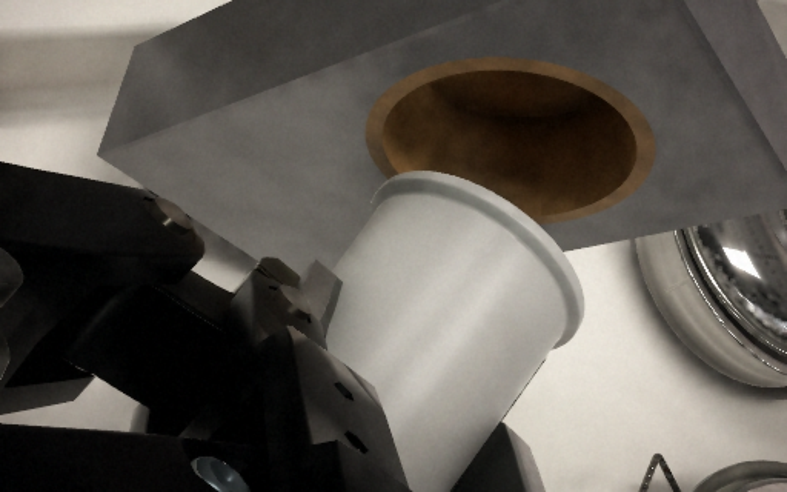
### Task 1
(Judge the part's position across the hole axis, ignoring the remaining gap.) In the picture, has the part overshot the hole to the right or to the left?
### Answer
It has overshot to the left.
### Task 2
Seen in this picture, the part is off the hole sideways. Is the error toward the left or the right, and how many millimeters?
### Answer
Toward the left, 3.6 mm
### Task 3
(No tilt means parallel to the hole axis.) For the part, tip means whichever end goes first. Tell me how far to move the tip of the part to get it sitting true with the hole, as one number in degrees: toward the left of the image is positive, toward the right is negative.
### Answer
25°
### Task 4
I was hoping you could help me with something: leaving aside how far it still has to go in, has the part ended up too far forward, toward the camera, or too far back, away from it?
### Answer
back
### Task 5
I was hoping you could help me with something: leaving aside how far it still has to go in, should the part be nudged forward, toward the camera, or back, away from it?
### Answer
forward
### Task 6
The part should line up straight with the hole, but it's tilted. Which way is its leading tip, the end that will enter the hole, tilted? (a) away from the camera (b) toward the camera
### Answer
a
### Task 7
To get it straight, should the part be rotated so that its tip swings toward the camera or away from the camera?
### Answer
Toward the camera
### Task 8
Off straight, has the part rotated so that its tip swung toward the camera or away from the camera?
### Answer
Away from the camera
